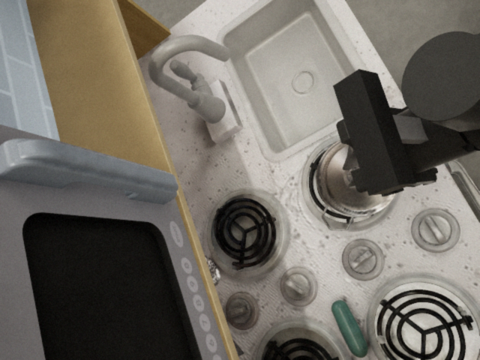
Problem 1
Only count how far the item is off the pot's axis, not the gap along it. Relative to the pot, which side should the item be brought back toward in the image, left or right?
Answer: Left

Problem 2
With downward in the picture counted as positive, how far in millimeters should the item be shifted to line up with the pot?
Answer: -3 mm

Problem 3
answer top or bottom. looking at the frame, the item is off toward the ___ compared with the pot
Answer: bottom
